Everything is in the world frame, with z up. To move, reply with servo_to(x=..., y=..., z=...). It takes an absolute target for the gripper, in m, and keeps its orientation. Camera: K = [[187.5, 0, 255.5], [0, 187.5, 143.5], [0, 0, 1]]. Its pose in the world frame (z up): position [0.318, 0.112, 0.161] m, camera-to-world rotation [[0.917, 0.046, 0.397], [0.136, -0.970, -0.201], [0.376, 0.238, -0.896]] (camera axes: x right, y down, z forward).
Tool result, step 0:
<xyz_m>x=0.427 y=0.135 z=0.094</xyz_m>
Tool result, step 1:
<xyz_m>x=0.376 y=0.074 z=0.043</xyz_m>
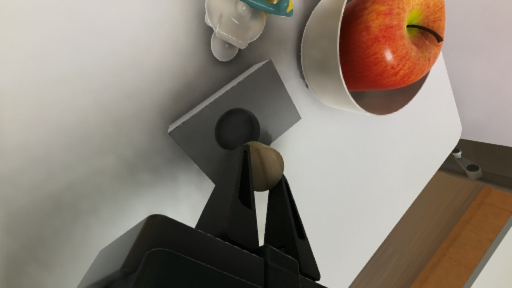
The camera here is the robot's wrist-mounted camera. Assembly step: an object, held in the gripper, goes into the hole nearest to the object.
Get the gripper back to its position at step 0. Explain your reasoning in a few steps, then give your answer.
Now at x=0.376 y=0.074 z=0.043
Move by x=0.051 y=0.061 z=0.051
x: 0.376 + 0.051 = 0.427
y: 0.074 + 0.061 = 0.135
z: 0.043 + 0.051 = 0.094
=> servo_to(x=0.427, y=0.135, z=0.094)

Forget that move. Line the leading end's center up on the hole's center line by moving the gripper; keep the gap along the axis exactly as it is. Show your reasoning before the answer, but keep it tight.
Now at x=0.376 y=0.074 z=0.043
Move by x=-0.013 y=0.022 z=0.000
x: 0.376 - 0.013 = 0.363
y: 0.074 + 0.022 = 0.096
z: 0.043 + 0.000 = 0.043
=> servo_to(x=0.363, y=0.096, z=0.043)
